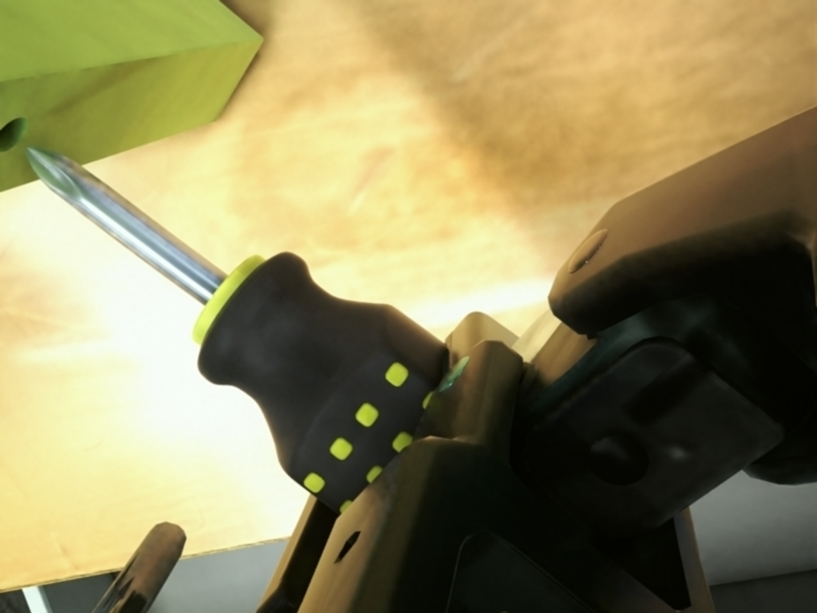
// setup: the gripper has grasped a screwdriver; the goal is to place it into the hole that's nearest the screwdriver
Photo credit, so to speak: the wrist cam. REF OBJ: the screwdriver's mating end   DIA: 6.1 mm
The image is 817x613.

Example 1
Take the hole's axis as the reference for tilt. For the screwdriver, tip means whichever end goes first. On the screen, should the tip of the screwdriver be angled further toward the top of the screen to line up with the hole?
Yes

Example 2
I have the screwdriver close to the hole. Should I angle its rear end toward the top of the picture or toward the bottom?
Bottom

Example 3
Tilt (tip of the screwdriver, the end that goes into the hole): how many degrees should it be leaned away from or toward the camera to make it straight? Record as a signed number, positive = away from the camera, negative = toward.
-3°
